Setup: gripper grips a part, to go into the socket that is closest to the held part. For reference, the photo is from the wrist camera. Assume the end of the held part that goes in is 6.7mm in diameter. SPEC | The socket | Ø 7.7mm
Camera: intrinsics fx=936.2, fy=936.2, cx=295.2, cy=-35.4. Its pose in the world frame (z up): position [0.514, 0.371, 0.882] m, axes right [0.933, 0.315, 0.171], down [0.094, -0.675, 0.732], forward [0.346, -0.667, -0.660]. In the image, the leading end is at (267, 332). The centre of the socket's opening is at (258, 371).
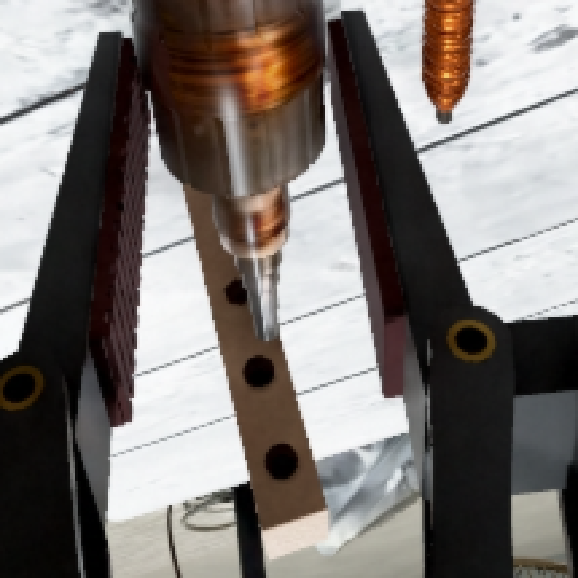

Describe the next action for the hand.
Swing the part's back end 18 degrees to the near side, pivoting on its leading end. Move the part 3.5 mm left and 3.4 mm to the near side. Then guide it straight in.
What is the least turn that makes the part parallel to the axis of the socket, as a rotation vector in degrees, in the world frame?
[17, 6, 1]
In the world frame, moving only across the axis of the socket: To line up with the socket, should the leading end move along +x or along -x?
-x
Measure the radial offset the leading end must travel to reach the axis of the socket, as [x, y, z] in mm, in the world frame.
[-3.2, -1.2, 3.4]
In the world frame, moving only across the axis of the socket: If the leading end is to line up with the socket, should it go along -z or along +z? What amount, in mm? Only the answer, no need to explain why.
3.4 mm +z
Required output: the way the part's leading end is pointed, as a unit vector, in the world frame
[0.32, -0.90, 0.31]
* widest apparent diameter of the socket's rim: 33 px
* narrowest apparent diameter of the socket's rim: 31 px
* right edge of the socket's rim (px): (274, 368)
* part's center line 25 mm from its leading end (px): (258, 256)
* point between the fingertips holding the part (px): (237, 70)
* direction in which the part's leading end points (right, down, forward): [0.07, 0.86, 0.50]
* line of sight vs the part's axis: 39 degrees
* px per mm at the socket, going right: 4.2
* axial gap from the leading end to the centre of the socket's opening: 14.4 mm
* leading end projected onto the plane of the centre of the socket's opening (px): (270, 354)
